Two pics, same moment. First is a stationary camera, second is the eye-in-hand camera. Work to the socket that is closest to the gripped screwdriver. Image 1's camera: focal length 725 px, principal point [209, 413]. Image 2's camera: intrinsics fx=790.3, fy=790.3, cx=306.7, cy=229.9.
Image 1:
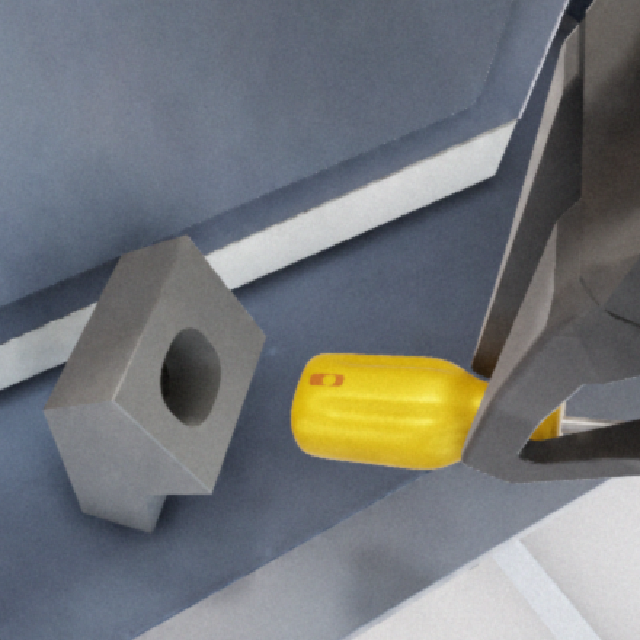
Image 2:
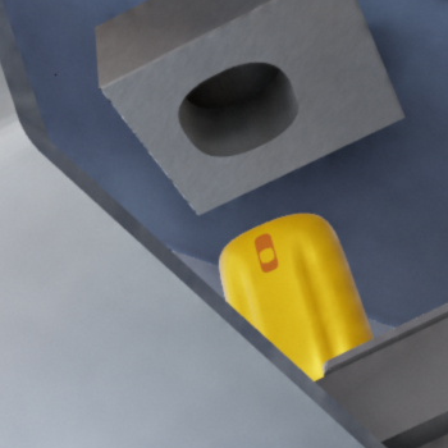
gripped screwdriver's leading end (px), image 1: [305, 403]
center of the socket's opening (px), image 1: [192, 377]
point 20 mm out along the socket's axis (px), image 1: [248, 368]
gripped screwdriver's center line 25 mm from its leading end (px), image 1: [397, 411]
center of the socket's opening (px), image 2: [239, 111]
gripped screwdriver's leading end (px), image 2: [275, 240]
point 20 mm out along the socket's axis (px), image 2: [253, 163]
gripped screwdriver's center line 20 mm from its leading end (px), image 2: [298, 318]
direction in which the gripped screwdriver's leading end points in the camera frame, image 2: [-0.26, -0.81, 0.52]
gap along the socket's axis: 31.3 mm
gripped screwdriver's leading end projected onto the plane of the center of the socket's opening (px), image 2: [252, 155]
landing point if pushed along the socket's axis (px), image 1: [214, 412]
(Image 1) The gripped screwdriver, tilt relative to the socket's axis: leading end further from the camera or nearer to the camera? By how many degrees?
8° nearer
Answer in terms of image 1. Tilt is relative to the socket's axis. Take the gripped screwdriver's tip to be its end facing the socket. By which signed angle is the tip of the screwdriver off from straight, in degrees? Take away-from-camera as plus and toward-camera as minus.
-8°
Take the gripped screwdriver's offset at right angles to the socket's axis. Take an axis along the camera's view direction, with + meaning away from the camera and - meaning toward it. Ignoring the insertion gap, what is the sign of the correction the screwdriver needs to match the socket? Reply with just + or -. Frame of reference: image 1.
-
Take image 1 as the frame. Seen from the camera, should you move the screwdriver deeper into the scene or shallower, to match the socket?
Shallower
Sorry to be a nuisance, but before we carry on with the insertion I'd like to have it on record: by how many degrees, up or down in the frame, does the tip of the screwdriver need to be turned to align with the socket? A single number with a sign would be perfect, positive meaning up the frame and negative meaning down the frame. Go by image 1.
-10°
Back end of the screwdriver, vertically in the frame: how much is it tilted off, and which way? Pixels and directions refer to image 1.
10°, down
